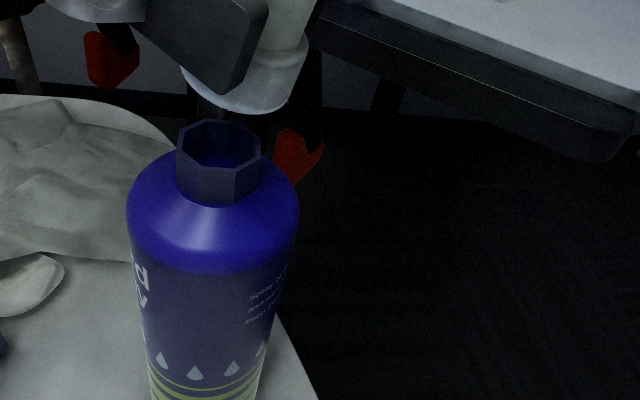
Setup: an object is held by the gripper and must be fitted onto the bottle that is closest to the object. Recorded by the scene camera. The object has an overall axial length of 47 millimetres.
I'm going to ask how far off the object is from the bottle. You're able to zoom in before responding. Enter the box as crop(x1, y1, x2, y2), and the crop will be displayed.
crop(100, 0, 350, 250)
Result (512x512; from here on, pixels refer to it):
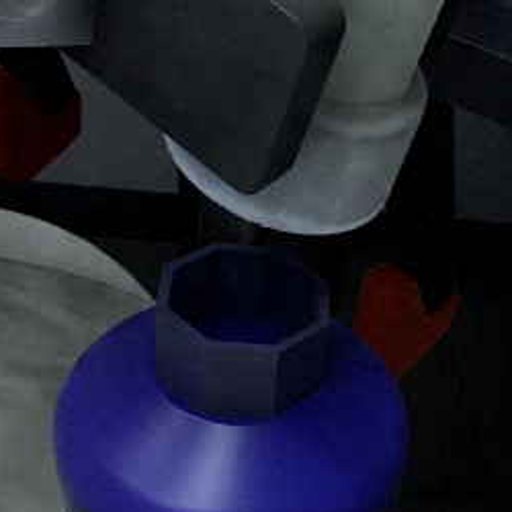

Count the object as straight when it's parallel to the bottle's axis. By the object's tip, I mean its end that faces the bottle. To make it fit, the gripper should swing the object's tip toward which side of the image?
Right

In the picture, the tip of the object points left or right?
left

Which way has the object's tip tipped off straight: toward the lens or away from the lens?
Away from the lens, by 8°.

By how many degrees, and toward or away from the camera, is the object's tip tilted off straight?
8 degrees, away from the camera.

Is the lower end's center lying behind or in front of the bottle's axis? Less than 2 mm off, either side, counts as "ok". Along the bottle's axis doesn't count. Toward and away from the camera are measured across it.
behind

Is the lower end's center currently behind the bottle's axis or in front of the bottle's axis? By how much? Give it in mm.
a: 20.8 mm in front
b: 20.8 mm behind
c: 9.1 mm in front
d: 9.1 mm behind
d
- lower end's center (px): [280, 153]
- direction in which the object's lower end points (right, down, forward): [-0.40, 0.57, 0.72]
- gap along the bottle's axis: 15.9 mm
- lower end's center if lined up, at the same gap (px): [251, 189]
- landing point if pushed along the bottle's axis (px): [272, 255]
